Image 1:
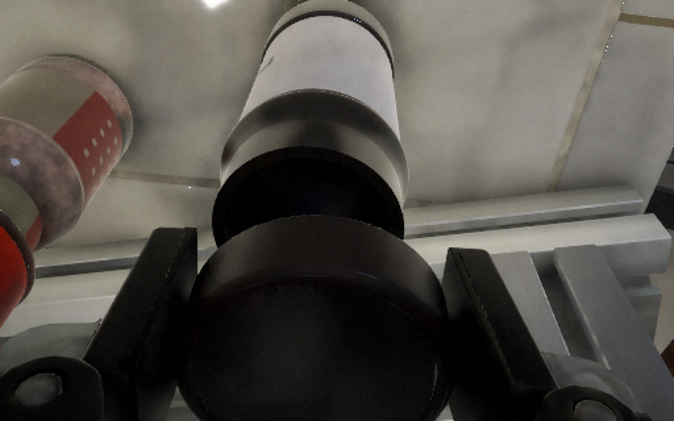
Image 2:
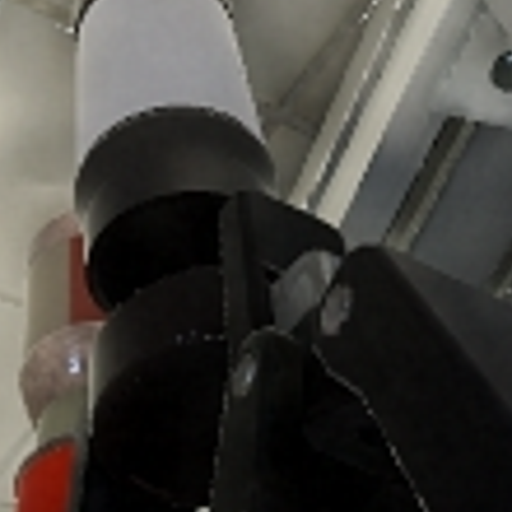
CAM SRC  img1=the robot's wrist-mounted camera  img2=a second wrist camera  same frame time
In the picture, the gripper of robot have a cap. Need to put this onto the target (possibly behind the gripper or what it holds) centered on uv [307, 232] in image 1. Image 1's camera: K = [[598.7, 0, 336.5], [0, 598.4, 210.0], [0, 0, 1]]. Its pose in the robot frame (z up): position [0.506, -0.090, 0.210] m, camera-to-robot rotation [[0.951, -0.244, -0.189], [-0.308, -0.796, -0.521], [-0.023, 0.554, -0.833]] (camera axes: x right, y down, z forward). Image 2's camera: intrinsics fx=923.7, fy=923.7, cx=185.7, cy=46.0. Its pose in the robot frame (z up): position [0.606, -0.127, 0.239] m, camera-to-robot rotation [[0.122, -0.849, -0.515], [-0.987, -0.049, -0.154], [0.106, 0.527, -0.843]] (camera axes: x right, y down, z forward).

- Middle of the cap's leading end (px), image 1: (318, 320)
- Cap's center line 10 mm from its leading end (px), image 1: (315, 362)
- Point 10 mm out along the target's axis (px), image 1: (304, 262)
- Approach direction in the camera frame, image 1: [0.02, -0.55, 0.83]
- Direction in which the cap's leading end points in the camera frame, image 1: [0.01, -0.54, 0.84]
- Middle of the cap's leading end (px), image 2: (219, 358)
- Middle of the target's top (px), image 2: (186, 268)
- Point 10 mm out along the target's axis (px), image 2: (192, 307)
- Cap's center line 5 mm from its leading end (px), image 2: (223, 381)
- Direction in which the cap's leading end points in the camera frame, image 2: [-0.10, -0.51, 0.85]
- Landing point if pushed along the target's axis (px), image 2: (202, 259)
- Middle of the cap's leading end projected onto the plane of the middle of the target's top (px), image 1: (323, 240)
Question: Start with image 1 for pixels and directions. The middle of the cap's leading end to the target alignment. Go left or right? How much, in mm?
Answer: 3.4 mm left
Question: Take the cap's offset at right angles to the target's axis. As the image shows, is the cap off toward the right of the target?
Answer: Yes
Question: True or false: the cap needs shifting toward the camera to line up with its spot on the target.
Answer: True
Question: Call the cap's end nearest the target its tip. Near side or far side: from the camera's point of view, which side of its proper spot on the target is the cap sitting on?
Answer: Far side
